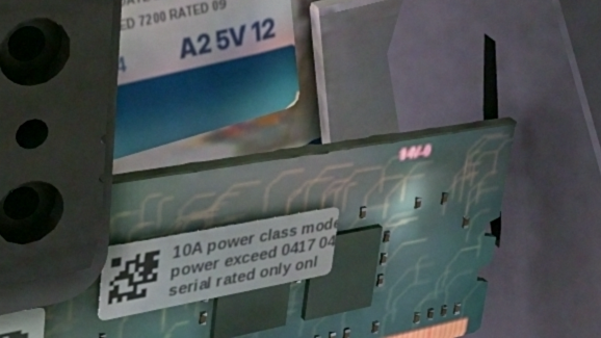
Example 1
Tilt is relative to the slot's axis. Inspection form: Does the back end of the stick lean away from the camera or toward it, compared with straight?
The back end leans 12° toward the camera.

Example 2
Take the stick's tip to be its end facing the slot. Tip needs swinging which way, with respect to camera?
Toward the camera.

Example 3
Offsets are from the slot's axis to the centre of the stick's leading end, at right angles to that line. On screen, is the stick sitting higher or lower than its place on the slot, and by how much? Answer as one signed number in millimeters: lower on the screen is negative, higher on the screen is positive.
-11 mm

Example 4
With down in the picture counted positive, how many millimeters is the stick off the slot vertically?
11 mm

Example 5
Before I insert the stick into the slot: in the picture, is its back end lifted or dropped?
Lifted

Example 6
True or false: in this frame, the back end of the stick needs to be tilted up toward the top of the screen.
False

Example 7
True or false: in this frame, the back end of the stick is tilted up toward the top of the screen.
True

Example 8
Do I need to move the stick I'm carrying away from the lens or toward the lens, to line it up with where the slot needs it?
I need to move it away from the lens.

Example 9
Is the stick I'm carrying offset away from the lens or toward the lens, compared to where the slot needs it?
It's offset toward the lens.

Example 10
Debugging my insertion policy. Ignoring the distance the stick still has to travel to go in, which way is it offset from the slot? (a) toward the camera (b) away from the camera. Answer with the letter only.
a
